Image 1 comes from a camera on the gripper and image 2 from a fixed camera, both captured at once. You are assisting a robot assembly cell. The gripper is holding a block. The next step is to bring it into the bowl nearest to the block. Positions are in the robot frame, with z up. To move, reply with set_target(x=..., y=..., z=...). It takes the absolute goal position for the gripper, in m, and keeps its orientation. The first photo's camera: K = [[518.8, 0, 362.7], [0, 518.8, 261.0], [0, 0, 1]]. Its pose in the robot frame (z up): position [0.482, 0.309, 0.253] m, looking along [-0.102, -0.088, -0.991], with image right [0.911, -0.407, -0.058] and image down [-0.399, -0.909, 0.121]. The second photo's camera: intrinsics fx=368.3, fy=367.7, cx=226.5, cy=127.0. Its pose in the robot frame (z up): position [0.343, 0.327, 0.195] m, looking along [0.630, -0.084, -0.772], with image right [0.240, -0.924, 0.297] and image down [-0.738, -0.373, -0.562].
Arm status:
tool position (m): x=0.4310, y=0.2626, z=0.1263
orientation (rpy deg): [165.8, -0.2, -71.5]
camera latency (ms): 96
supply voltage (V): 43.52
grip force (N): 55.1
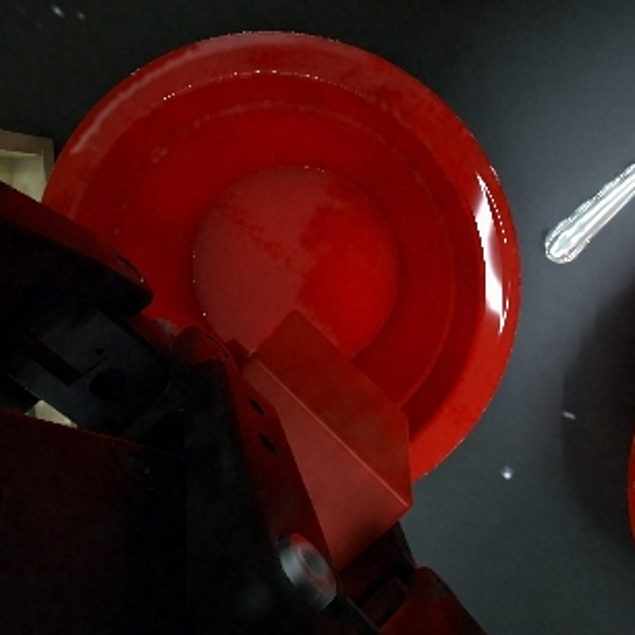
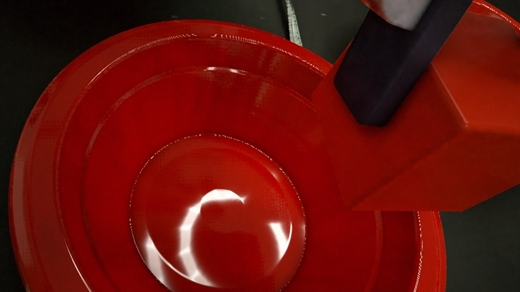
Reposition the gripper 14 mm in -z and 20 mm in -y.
set_target(x=0.4310, y=0.2426, z=0.1123)
